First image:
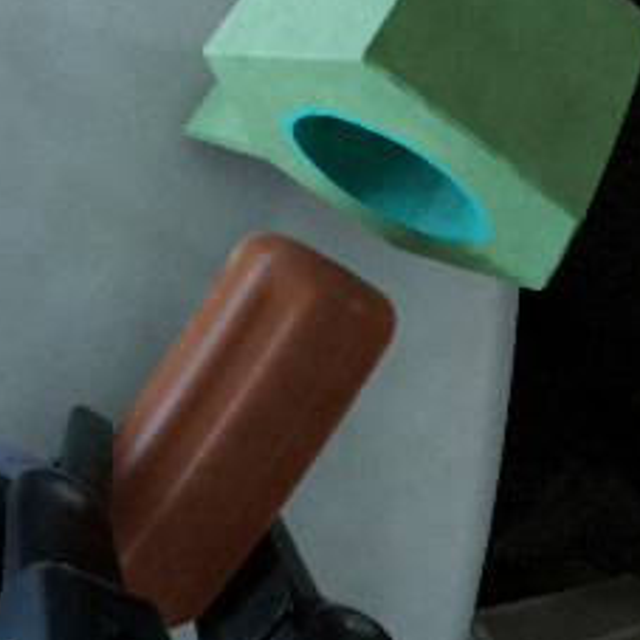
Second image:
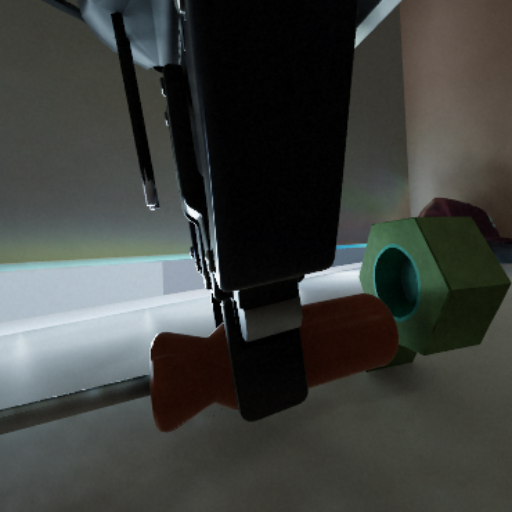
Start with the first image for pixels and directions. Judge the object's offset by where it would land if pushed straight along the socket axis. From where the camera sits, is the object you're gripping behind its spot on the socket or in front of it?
Behind
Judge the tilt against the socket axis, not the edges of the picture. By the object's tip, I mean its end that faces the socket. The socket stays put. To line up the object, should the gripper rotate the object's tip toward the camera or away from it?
Rotate the tip 4.4° away from the camera.
